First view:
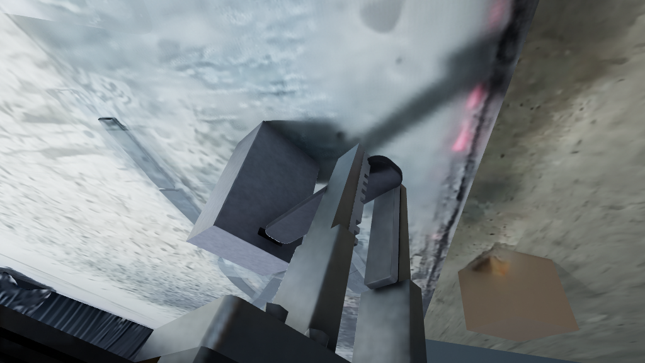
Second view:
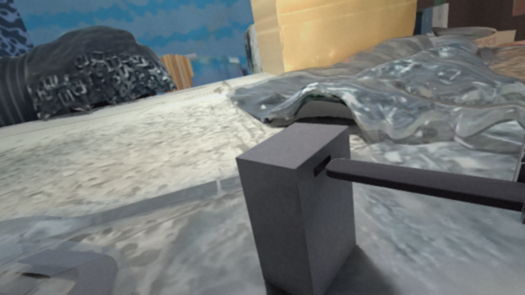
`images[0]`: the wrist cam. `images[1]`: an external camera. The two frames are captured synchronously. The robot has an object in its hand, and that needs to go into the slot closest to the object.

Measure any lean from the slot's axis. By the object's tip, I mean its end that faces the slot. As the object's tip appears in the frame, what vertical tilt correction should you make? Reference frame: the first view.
Tip tilted up

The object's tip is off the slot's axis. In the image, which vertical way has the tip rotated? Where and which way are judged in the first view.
Down

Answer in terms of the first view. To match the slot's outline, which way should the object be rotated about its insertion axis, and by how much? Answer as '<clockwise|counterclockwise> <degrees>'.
counterclockwise 4

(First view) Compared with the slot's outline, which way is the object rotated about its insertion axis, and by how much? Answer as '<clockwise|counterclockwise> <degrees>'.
clockwise 4

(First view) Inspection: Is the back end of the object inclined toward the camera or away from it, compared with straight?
The back end is inclined 2° toward the camera.

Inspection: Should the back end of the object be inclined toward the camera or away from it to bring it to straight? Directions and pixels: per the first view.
The back end should be inclined 2° away from the camera.

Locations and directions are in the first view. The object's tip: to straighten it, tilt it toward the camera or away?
Toward, by 2°.

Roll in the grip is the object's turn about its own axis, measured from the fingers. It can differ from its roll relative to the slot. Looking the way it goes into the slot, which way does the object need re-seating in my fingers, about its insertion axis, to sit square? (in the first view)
Clockwise

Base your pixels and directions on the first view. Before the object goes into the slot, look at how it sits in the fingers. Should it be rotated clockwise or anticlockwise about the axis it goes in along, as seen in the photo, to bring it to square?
It should be rotated clockwise.

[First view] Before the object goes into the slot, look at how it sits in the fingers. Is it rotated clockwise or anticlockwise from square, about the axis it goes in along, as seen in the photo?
It's rotated anticlockwise from square.
